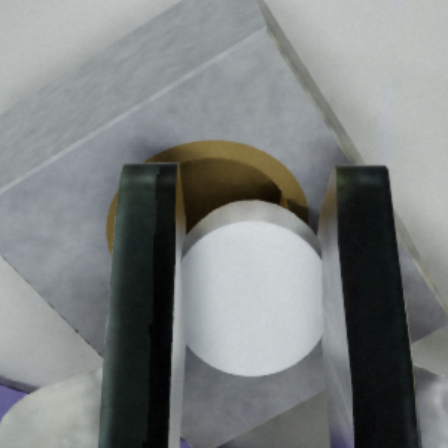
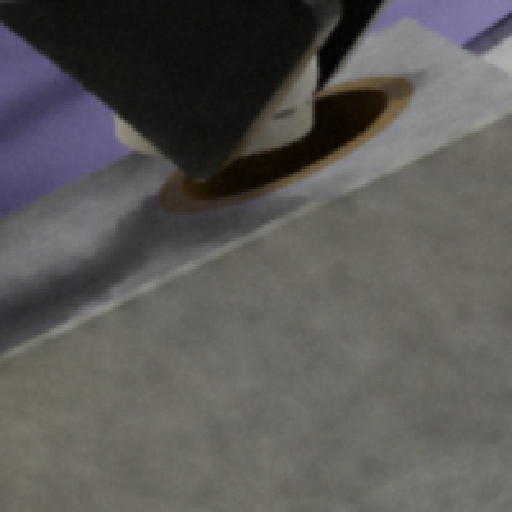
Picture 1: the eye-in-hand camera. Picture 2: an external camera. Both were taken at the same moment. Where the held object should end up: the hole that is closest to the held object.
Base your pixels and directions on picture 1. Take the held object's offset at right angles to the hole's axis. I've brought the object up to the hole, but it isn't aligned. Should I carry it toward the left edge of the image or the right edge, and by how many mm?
The left edge, 5 mm

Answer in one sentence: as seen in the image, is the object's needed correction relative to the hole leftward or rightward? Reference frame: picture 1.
Its needed correction is leftward.

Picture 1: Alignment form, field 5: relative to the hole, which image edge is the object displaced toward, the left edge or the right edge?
Right edge

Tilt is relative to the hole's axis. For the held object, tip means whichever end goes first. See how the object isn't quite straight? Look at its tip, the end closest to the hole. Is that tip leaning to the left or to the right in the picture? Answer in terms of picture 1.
Right

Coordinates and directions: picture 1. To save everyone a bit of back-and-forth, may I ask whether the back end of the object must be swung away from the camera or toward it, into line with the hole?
Away

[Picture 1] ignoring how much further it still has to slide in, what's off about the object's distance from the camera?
it's too far

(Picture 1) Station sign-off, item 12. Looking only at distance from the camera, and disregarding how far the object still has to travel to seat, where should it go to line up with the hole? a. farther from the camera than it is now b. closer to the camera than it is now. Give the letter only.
b
